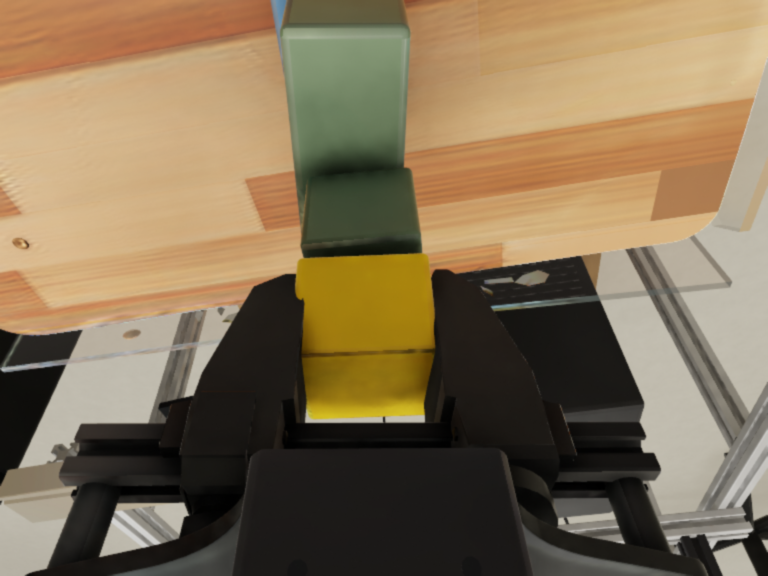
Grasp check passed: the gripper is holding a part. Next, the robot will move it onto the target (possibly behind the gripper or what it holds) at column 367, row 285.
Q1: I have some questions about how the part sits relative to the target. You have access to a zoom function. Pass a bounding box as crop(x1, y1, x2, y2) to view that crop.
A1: crop(220, 170, 480, 430)
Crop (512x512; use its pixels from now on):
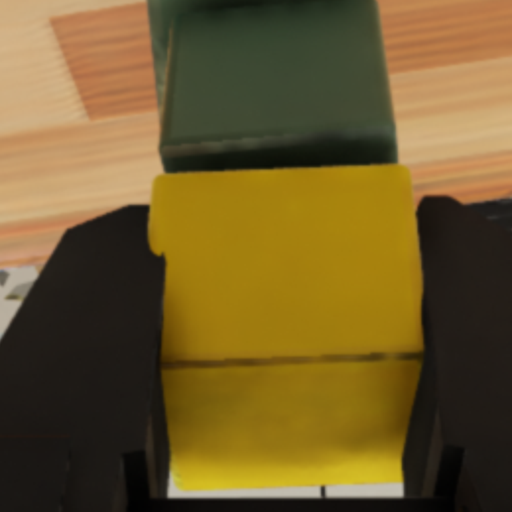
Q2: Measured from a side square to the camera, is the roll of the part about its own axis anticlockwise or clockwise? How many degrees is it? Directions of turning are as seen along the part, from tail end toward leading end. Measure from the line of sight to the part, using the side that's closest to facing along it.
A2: 3° anticlockwise
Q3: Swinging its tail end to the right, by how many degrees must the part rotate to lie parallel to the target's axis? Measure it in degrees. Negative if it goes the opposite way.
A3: 0
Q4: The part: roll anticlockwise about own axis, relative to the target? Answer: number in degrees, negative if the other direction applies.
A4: -4
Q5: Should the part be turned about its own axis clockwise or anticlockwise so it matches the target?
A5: anticlockwise
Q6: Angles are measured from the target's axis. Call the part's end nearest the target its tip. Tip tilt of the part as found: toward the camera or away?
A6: As found, the tip is tilted 6° toward the camera.
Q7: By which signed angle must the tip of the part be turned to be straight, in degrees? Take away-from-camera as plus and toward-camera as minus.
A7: +6°
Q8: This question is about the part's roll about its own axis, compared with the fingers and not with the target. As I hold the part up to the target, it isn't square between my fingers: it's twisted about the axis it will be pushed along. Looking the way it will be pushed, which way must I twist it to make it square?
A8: Clockwise
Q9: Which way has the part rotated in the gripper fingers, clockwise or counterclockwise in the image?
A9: Counterclockwise
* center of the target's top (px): [290, 227]
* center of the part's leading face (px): [288, 243]
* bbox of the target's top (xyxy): [154, 124, 407, 314]
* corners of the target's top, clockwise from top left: [154, 148], [396, 124], [407, 295], [199, 314]
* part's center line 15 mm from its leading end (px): [289, 345]
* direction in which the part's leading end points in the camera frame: [-0.03, -0.78, 0.63]
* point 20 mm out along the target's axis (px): [292, 349]
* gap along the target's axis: 3 mm
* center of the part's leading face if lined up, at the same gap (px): [290, 243]
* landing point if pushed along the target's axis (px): [287, 227]
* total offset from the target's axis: 0 mm
